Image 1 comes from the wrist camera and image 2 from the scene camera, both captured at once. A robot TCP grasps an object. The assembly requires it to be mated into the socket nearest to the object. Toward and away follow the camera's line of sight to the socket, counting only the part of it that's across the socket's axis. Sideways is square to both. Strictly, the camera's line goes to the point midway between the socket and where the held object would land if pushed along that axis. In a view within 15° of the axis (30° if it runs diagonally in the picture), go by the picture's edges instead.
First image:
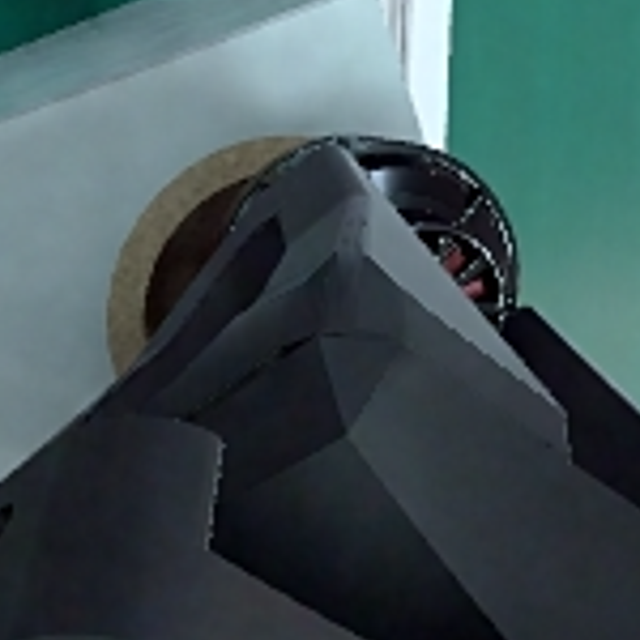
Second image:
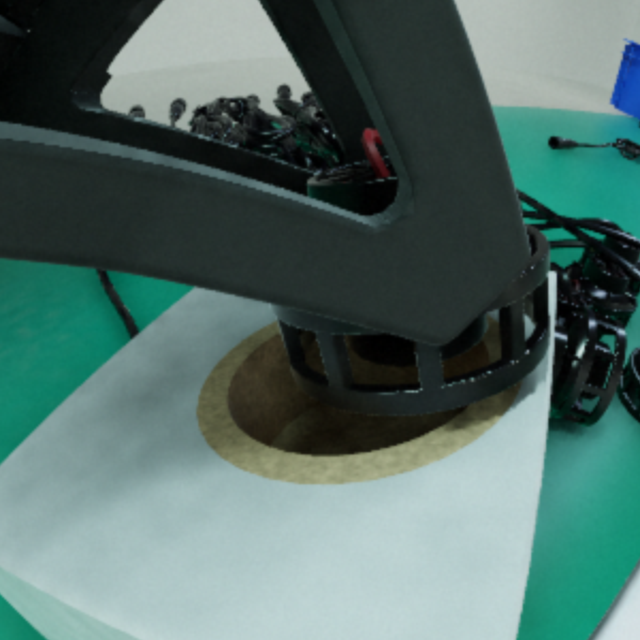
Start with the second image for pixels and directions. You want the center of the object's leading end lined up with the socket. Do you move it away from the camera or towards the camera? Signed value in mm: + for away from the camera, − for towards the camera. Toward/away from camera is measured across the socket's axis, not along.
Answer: 0.6
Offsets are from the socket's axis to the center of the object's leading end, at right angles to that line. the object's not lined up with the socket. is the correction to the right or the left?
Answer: to the left
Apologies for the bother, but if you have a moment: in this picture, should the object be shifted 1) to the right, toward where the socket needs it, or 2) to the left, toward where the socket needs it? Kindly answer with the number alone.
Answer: 2
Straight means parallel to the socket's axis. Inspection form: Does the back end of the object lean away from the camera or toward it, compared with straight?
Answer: The back end leans 3° away from the camera.
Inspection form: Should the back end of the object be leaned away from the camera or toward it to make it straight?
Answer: The back end should be leaned 3° toward the camera.
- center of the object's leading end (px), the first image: (345, 271)
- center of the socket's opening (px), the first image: (284, 314)
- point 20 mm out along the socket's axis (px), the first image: (347, 349)
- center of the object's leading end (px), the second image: (418, 339)
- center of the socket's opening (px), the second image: (355, 365)
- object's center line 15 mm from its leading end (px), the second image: (402, 242)
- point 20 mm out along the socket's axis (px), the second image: (331, 241)
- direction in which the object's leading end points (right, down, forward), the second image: [0.19, 0.79, 0.58]
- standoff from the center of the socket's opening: 3.2 mm
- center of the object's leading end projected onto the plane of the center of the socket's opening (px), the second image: (420, 357)
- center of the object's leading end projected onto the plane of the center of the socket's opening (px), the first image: (335, 266)
